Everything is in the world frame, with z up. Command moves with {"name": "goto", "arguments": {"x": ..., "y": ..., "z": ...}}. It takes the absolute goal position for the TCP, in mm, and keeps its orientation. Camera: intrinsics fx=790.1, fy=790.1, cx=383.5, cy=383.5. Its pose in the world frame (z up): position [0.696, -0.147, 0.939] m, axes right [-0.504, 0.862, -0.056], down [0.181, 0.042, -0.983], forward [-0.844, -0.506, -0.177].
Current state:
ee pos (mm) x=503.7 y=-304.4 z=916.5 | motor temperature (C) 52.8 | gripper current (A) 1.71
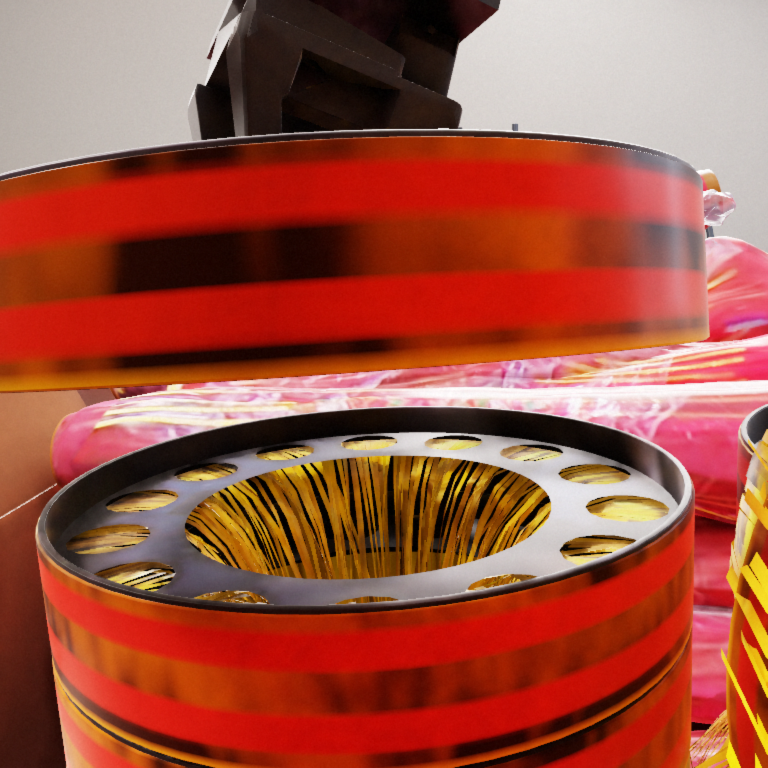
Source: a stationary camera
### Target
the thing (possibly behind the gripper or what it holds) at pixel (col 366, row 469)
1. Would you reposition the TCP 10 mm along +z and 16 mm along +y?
{"name": "goto", "arguments": {"x": 503.7, "y": -288.4, "z": 926.5}}
